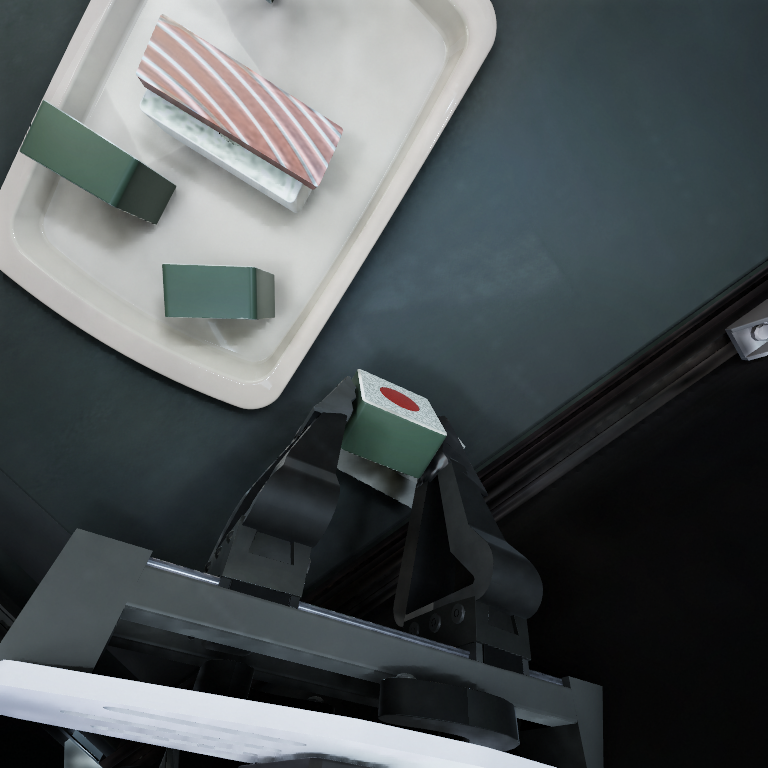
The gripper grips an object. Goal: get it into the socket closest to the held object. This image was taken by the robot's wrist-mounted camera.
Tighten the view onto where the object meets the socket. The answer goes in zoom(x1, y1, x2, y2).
zoom(210, 290, 490, 570)
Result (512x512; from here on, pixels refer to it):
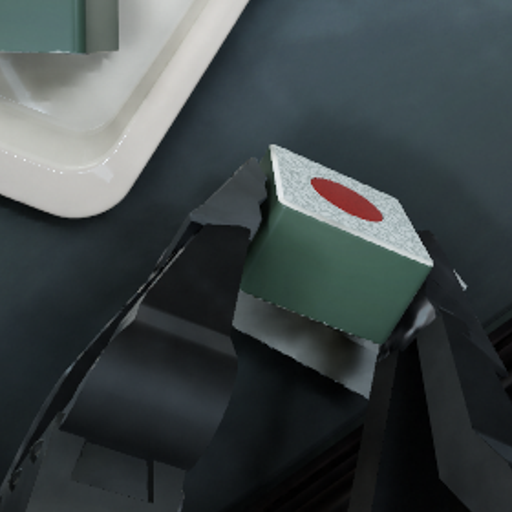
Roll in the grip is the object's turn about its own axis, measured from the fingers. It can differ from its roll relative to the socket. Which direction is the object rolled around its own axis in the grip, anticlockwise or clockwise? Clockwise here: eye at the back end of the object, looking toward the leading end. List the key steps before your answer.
Across its leading end, its midline runs from [251, 175] to [378, 230]
Square in the fingers, that would run from [253, 172] to [377, 233]
So it's rolled about 3° anticlockwise
So: anticlockwise
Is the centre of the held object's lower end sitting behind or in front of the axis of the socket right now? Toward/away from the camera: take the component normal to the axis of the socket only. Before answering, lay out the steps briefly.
Leading end at [316, 203], socket at [343, 288]
Gap along the axis ≈ 5.7 mm
Pushed straight in, it lands at [315, 199]
Its miss has a component of 93.5 px toward the viewer
Scale that way ≈ 3.69 px/mm
Offset = 93.5 / 3.69 = 25.3 mm
So: in front
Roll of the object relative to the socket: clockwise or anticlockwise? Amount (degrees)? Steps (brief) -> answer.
Across its leading end, its midline runs from [251, 175] to [378, 230]
Matched to the socket, that would run from [254, 171] to [376, 234]
So it's rolled about 4° anticlockwise
So: anticlockwise, 4 degrees
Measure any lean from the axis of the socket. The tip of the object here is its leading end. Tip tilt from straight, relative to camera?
13° toward the camera.
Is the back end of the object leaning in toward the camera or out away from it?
away
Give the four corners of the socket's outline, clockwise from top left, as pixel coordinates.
[302, 217], [426, 287], [382, 356], [259, 289]
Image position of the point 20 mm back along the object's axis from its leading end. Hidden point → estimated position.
[327, 240]
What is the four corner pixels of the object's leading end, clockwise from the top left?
[270, 140], [398, 198], [360, 262], [233, 209]
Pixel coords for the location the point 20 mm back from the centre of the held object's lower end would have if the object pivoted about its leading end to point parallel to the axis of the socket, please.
[322, 223]
